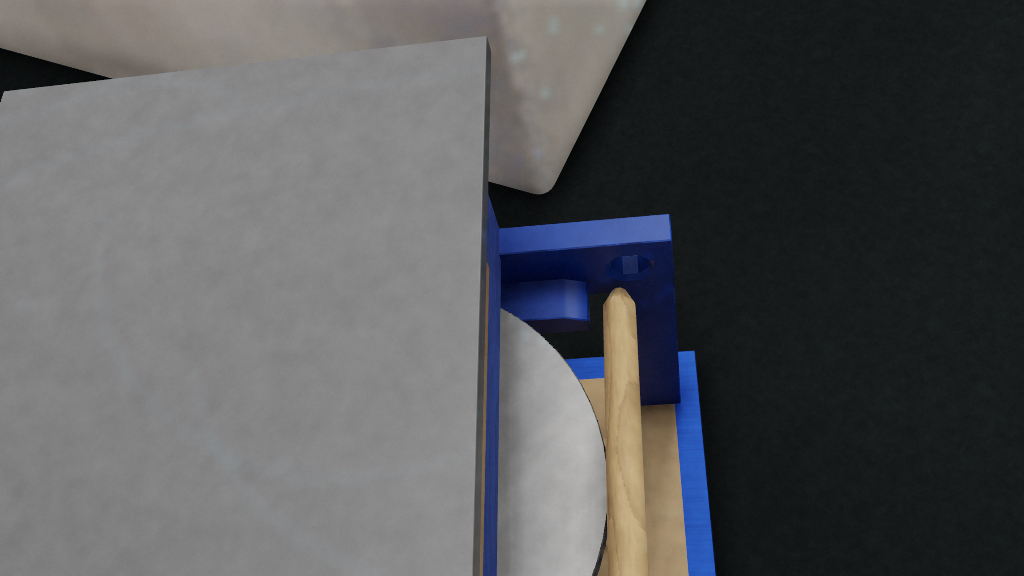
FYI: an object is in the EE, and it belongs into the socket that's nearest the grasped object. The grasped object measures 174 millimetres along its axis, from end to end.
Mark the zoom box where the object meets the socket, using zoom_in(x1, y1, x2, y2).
zoom_in(560, 230, 730, 400)
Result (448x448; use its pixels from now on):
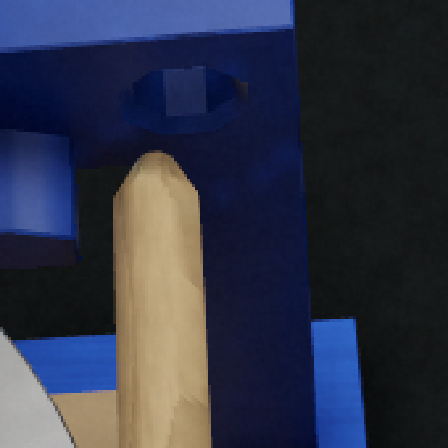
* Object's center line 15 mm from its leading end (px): [159, 278]
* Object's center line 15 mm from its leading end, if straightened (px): [162, 300]
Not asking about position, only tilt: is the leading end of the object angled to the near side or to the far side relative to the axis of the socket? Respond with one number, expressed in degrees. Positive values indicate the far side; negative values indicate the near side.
14
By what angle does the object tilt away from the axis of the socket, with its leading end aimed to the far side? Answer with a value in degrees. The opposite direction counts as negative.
14
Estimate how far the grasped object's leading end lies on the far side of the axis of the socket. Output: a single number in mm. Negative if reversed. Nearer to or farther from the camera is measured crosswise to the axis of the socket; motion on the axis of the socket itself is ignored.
6.9
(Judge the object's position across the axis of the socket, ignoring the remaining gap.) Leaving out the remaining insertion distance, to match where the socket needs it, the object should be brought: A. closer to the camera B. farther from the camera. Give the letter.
A
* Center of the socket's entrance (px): [184, 100]
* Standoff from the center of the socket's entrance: 2.6 mm
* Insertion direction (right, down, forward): [0.00, -0.87, 0.50]
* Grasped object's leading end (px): [155, 162]
